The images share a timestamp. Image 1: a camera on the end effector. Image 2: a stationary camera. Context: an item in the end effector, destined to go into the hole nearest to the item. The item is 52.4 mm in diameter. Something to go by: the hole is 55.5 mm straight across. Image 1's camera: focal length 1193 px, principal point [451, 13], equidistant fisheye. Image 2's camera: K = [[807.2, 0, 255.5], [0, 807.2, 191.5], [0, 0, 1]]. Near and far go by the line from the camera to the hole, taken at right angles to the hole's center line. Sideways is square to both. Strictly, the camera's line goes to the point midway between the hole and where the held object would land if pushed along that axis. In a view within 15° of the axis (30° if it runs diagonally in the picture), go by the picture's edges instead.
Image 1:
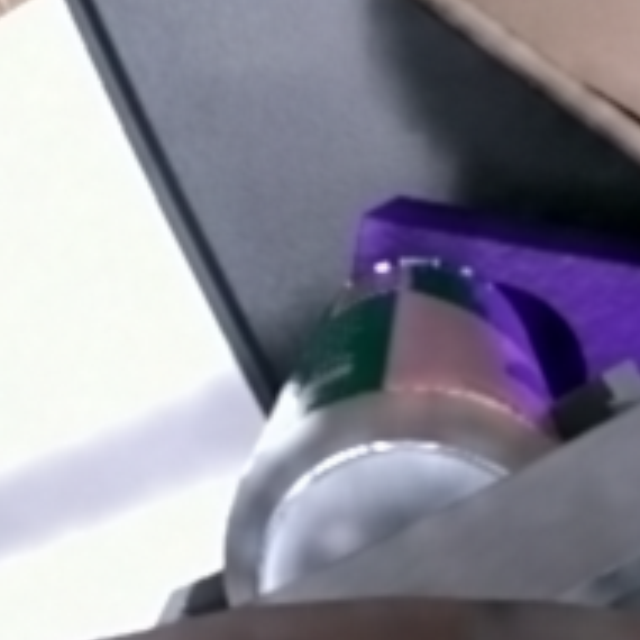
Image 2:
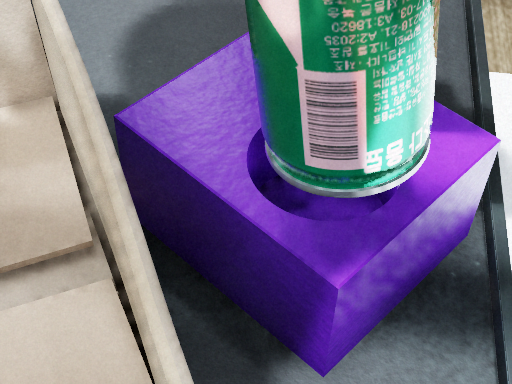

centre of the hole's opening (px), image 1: [481, 384]
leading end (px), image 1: [419, 363]
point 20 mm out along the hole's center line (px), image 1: [473, 404]
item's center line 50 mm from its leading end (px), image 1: [417, 420]
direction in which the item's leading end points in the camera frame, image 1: [-0.02, 0.07, 1.00]
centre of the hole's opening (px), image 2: [324, 160]
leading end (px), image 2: [346, 140]
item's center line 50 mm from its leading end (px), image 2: [341, 3]
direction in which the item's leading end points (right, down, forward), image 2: [0.10, 0.71, 0.70]
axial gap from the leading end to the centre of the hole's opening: 26 mm
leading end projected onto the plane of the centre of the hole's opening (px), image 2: [338, 195]
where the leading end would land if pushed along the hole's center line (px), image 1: [435, 340]

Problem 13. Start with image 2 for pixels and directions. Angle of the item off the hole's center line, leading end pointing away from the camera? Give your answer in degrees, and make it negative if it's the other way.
-3

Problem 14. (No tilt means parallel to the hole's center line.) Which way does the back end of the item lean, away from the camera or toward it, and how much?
Away from the camera, 3 degrees.

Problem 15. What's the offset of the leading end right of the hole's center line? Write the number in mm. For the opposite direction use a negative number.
6

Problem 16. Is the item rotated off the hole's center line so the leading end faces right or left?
right

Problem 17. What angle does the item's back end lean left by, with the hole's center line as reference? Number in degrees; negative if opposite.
8

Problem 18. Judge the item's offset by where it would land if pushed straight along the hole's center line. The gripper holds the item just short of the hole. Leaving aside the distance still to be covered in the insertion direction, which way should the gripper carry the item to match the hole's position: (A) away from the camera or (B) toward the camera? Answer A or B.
A

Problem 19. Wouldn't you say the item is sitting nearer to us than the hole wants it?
Yes
